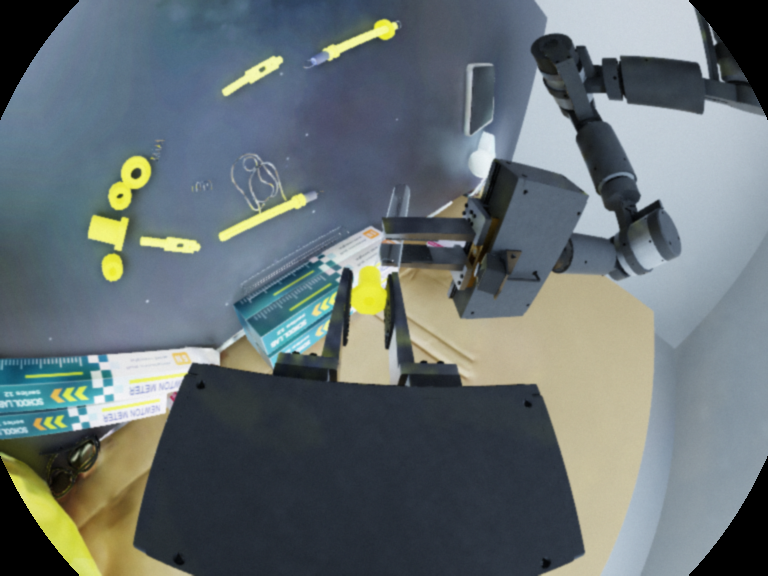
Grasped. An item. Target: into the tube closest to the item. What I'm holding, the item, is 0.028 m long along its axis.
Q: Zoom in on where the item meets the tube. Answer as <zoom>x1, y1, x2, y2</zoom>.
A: <zoom>320, 210, 420, 310</zoom>
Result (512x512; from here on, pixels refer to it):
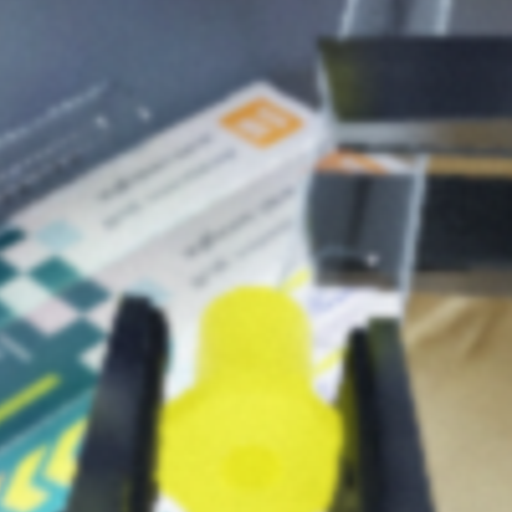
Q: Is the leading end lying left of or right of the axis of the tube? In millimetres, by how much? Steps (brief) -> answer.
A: Leading end at (255, 331), tube at (340, 302)
Gap along the axis ≈ 9.4 mm
Pushed straight in, it lands at (266, 289)
Its miss has a component of 75.2 px left
Scale that way ≈ 6.98 px/mm
Offset = 75.2 / 6.98 = 10.8 mm
So: Left, 10.8 mm
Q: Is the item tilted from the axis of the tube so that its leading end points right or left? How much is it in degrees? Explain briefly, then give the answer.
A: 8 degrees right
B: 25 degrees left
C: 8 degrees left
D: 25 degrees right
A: Leading end at (255, 331)
20 mm back along its center line: (251, 424)
If it were straight, that would be at (229, 430)
The difference has a component of 20.8 px right
At about 7.78 px/mm, that's 20.8 / 7.78 = 2.7 mm
Its rear end leans asin(2.7 / 20) = 8° that way, so its leading end points left
So: C
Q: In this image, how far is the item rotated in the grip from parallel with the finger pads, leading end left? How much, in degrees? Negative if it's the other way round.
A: 0
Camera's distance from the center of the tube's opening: 21.2 cm
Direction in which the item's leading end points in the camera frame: [-0.02, -0.64, 0.77]
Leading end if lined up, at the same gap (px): (331, 345)
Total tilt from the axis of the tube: 9 degrees
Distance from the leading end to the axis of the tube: 10.8 mm
